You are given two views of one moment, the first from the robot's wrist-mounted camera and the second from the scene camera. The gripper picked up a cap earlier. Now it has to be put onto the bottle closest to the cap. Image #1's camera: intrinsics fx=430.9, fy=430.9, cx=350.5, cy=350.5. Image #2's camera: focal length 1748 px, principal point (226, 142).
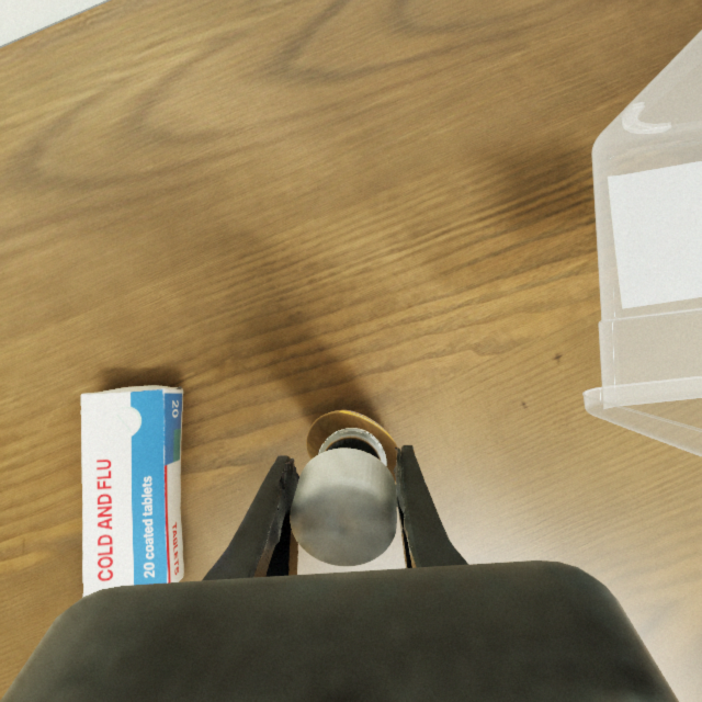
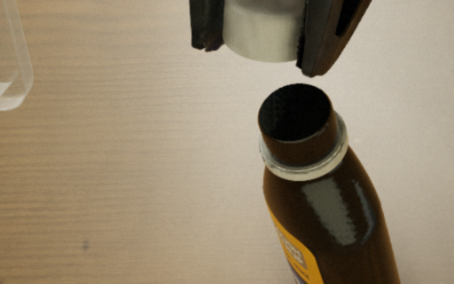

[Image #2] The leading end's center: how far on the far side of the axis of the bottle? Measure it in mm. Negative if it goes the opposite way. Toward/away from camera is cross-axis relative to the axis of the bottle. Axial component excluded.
0
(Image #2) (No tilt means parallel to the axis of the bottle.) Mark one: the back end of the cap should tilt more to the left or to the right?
left
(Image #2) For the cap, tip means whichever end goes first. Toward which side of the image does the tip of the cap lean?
Left
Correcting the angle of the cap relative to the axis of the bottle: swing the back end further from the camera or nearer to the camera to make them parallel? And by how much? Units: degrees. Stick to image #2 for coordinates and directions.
nearer, 16 deg
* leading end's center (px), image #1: (346, 491)
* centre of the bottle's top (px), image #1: (350, 469)
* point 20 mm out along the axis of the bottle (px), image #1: (348, 479)
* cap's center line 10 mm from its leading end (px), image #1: (344, 512)
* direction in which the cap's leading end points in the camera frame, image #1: [0.07, -0.31, 0.95]
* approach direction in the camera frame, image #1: [0.03, 0.10, 0.99]
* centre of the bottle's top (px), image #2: (294, 112)
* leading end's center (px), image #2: (271, 38)
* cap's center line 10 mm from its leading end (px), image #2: (272, 9)
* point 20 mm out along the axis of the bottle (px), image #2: (282, 74)
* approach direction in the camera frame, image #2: [0.22, 0.59, 0.78]
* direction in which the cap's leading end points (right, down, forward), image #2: [-0.03, 0.83, 0.55]
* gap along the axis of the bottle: 38 mm
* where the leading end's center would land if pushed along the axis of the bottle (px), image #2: (294, 111)
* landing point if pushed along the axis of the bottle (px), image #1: (350, 470)
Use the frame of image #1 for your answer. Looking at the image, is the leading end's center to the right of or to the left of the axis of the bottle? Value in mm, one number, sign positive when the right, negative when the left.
0
